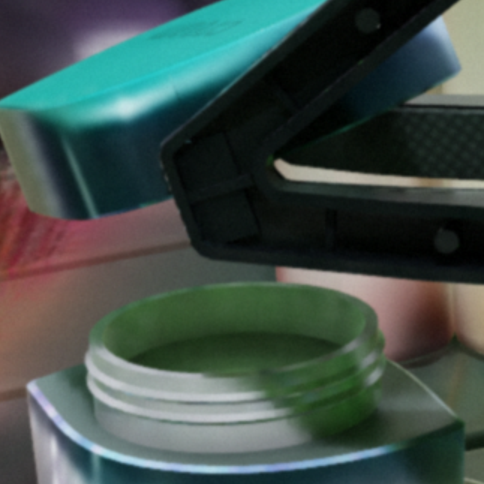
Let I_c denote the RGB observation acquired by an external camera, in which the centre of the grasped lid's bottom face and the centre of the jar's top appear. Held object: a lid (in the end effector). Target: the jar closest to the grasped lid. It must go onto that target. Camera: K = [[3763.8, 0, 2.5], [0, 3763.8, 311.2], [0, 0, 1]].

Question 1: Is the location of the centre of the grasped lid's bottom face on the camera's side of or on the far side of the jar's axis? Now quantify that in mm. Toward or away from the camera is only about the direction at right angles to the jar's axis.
Camera's side, 4 mm
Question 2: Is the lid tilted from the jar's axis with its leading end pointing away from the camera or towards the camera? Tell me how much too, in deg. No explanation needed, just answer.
Towards, 9°
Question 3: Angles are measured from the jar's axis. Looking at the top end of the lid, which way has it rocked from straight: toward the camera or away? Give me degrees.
Away from the camera, 9°
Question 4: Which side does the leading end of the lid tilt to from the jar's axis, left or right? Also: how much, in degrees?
Right, 18°
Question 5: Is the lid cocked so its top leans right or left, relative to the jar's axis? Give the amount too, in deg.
Left, 18°
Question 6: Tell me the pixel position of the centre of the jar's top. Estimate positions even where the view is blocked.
x=233, y=328
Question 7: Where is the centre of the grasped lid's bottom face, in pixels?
x=239, y=145
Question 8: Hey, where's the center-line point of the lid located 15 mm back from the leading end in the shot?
x=193, y=29
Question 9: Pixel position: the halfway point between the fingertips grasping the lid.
x=237, y=143
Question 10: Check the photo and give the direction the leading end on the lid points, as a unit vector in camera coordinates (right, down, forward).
[0.38, 0.91, 0.15]
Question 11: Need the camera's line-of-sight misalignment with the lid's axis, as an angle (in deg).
83°
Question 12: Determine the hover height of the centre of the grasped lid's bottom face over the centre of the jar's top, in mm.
25 mm
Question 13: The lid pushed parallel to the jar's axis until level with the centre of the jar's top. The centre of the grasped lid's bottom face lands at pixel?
x=252, y=338
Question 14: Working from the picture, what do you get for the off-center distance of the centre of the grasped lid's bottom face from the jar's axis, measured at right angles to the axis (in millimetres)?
5 mm
